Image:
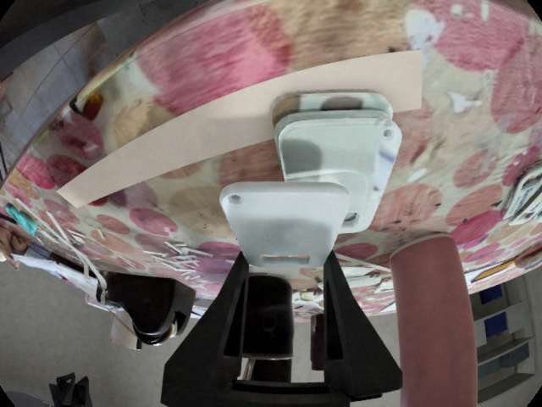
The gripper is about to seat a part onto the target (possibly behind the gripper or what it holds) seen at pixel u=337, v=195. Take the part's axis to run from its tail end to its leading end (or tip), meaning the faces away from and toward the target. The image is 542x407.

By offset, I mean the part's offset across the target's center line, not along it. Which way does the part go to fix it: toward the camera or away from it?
Toward the camera, 3 mm.

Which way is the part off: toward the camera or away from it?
Away from the camera, 3 mm.

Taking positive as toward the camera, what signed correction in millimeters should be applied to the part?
+3 mm

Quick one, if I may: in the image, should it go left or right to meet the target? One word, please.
right

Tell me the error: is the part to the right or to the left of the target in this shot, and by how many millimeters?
To the left, 26 millimeters

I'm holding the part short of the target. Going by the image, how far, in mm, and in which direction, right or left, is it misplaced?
26 mm, left

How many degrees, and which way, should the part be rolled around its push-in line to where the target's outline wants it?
5° counterclockwise.
